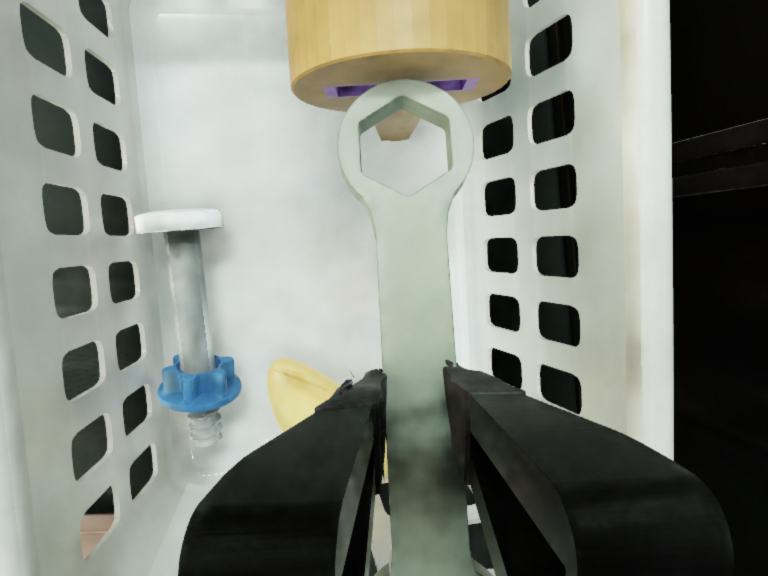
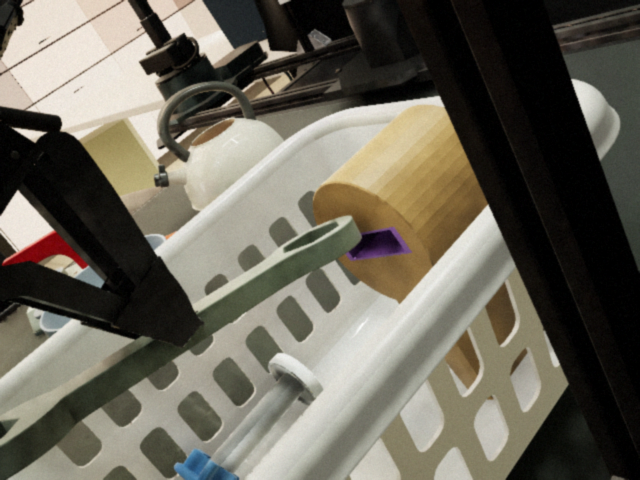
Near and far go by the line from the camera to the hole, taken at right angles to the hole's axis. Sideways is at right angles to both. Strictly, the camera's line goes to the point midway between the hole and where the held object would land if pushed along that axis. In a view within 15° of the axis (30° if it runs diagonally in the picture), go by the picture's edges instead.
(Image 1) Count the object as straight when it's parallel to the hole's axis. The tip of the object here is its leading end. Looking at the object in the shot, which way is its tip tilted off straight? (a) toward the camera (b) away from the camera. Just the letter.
b
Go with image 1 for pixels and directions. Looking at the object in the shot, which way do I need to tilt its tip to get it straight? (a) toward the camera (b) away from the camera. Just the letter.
a
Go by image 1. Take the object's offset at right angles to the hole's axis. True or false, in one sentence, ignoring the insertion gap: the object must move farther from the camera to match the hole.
True, it must move farther from the camera.
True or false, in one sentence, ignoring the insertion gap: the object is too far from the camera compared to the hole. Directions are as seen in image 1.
False, it is not too far from the camera.
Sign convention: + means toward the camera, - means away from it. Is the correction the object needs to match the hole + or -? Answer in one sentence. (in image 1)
The correction is -.
